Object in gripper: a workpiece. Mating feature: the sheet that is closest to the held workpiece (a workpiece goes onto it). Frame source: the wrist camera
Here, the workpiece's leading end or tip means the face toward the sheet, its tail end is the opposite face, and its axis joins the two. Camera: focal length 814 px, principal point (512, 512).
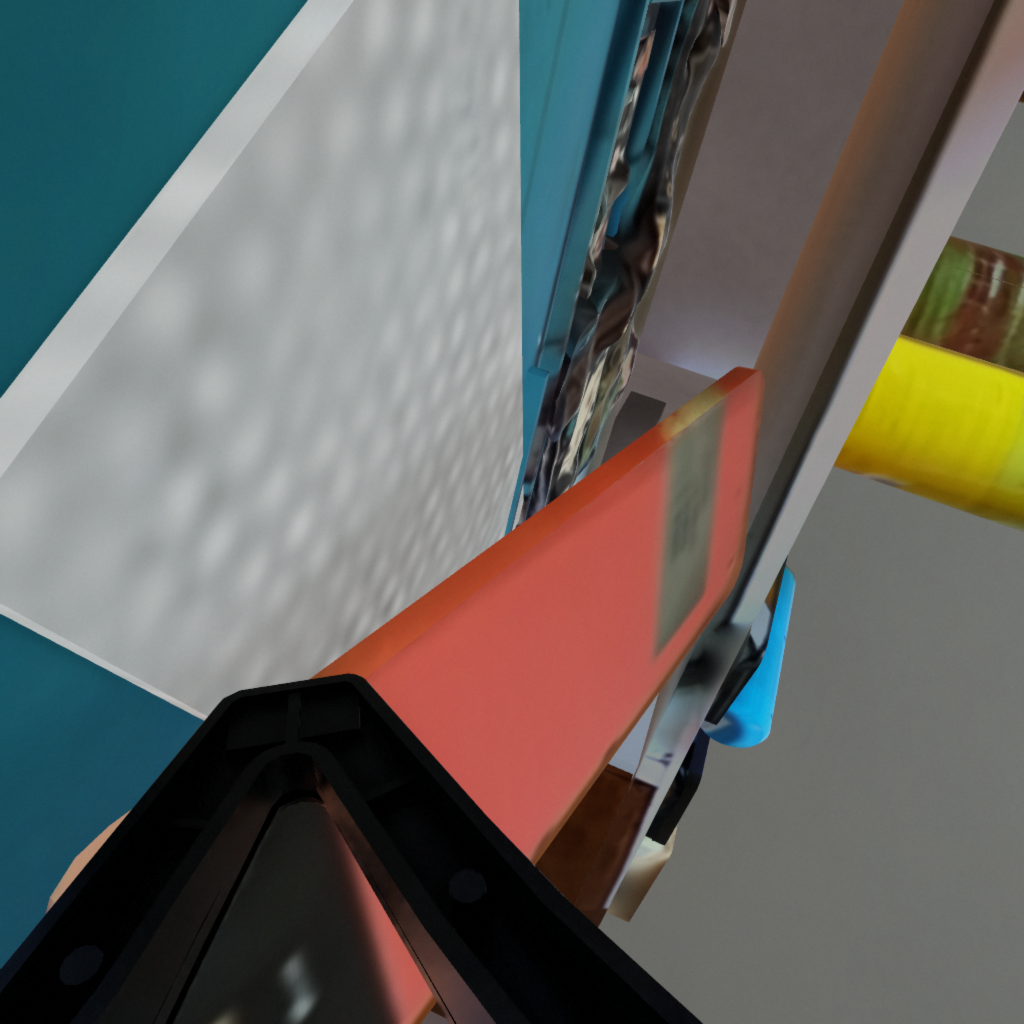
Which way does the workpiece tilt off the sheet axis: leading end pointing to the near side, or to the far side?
Far side
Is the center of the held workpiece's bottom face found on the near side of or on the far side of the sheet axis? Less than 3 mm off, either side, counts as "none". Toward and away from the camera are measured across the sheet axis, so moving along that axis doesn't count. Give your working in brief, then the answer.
Leading end at (559, 649), sheet at (424, 519)
Gap along the axis ≈ 31.0 mm
Pushed straight on, it lands at (397, 583)
Its miss has a component of 0.9 px to the near side
Scale that way ≈ 1.49 px/mm
Offset = 0.9 / 1.49 = 0.6 mm
Answer: none
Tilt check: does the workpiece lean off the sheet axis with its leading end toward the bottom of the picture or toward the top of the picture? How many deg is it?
0°
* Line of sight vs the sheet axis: 75°
